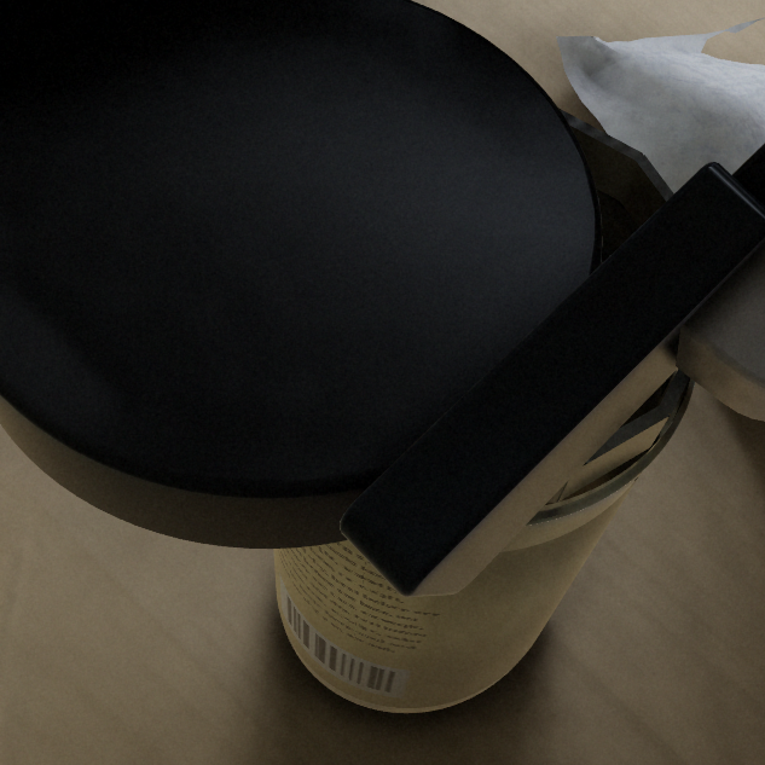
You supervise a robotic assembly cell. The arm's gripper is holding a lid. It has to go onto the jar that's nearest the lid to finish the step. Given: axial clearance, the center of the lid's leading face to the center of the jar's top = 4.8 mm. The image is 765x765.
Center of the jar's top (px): (503, 268)
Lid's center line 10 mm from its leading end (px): (300, 211)
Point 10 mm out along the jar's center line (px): (518, 213)
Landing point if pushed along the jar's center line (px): (300, 298)
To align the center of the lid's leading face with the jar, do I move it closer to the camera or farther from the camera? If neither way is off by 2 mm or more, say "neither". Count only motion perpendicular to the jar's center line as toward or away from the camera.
Farther
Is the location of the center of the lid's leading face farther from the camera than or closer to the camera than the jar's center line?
Closer
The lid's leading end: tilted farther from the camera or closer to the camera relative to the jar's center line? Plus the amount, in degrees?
0°
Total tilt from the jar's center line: 0°
